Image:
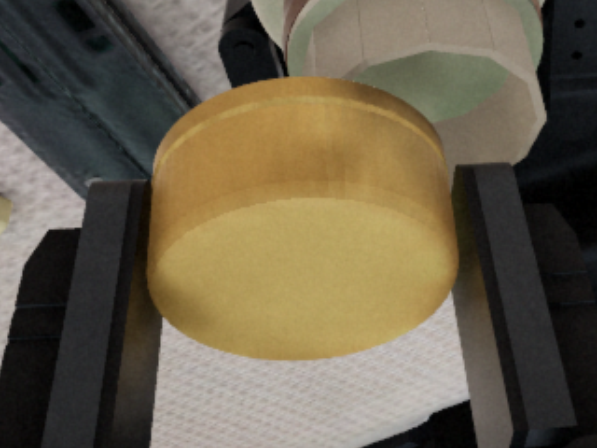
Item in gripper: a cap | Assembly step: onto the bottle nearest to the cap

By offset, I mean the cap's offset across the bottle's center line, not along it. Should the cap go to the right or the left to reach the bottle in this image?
The right
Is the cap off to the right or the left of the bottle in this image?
The left
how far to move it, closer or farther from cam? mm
closer, 1.8 mm
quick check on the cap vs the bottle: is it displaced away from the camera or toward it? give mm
away from the camera, 1.8 mm
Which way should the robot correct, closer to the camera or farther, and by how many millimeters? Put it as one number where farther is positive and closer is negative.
-1.8 mm
